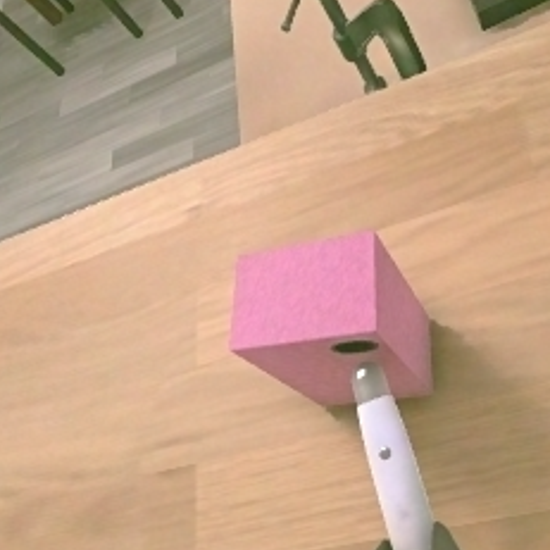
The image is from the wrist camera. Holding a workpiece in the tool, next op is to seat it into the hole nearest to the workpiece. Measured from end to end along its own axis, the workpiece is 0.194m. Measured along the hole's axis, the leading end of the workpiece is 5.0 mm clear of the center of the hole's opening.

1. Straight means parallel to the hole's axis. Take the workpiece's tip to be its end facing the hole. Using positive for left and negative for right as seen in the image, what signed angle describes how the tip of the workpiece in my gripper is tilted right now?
15°
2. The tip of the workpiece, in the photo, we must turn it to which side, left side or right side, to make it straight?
right
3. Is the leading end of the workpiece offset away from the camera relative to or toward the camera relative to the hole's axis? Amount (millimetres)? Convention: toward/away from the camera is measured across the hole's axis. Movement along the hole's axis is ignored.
Unclear from this view: probably between 3.0 mm toward and 8.0 mm away. I'd look again from closer, or from another side.
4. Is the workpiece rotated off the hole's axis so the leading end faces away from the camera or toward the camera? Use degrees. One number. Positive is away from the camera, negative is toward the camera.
1
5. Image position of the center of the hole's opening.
x=354, y=347
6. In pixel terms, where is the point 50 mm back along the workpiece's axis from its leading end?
x=405, y=504
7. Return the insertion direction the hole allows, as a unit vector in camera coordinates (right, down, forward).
[-0.01, -0.92, 0.40]
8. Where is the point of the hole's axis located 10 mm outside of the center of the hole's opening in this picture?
x=354, y=374
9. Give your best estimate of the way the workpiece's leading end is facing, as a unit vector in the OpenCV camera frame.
[-0.27, -0.87, 0.41]
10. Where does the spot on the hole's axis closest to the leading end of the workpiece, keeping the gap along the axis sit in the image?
x=354, y=360
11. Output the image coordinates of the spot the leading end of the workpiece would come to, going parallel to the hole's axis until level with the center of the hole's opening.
x=363, y=349
